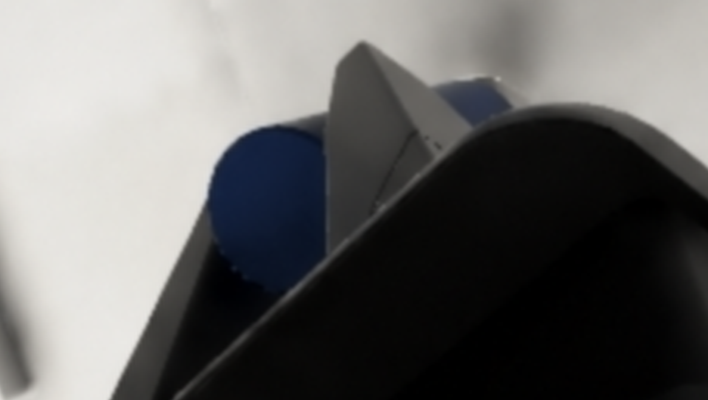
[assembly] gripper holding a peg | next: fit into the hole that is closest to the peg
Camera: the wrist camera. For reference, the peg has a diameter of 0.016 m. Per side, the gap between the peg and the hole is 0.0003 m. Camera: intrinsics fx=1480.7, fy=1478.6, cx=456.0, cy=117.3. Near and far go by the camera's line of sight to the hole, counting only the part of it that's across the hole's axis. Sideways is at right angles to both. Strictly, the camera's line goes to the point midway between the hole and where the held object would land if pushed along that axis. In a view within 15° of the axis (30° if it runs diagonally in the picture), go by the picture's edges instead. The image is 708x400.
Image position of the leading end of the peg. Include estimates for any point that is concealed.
(466,143)
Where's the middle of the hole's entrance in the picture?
(483,140)
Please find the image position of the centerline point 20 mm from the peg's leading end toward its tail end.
(402,166)
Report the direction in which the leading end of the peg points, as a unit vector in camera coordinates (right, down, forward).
[0.36, -0.11, 0.93]
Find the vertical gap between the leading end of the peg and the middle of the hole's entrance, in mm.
10.2 mm
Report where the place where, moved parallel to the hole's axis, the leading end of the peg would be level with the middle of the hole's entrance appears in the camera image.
(492,128)
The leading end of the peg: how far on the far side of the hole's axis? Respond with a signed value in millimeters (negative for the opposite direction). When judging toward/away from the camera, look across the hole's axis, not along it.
-2.0
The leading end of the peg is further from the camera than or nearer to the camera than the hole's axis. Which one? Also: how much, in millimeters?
nearer, 2.0 mm
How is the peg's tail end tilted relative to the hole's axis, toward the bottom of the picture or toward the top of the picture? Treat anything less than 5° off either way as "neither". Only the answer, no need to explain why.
neither
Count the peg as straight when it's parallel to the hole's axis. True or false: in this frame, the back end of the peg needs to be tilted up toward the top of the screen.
False
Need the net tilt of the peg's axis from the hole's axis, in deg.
4.1°
